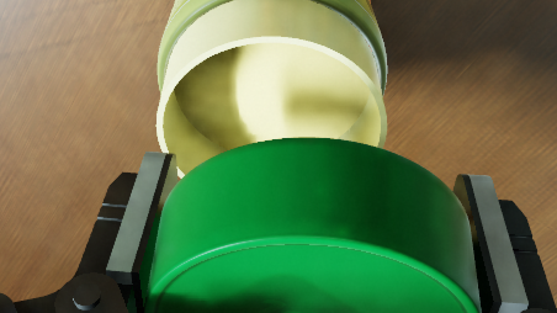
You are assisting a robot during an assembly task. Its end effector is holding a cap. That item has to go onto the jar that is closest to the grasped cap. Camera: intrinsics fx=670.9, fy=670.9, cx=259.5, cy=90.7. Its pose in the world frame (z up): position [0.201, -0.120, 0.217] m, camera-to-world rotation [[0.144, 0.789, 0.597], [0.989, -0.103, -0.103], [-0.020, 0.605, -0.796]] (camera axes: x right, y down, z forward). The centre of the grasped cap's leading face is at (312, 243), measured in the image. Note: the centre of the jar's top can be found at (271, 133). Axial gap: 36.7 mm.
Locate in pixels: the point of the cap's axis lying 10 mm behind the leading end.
(311, 282)
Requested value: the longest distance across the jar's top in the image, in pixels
230
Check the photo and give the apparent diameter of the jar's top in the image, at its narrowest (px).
173
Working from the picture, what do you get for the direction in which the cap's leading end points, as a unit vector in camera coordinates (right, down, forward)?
[0.08, -0.67, 0.74]
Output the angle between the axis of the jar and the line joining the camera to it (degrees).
41
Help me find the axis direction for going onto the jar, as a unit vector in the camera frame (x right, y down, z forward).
[0.02, -0.61, 0.80]
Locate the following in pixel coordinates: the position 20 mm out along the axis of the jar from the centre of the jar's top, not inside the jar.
(270, 187)
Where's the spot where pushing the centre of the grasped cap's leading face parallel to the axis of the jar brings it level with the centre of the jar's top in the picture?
(306, 135)
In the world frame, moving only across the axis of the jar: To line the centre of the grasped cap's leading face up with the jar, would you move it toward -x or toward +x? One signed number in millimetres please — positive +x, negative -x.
-1.8
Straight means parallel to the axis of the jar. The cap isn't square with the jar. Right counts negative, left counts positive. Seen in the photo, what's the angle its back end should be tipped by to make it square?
-4°
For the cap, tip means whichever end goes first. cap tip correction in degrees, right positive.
-4
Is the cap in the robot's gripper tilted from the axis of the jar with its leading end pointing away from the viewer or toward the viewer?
toward
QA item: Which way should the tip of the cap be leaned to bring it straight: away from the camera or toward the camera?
The tip should be leaned 5° away from the camera.
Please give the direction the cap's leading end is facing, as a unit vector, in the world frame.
[-0.07, 0.07, -0.99]
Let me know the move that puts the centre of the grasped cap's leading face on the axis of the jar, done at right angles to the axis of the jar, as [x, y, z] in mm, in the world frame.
[-1.8, -9.2, 0.0]
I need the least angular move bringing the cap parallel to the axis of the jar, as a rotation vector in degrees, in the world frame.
[-4, -4, 0]
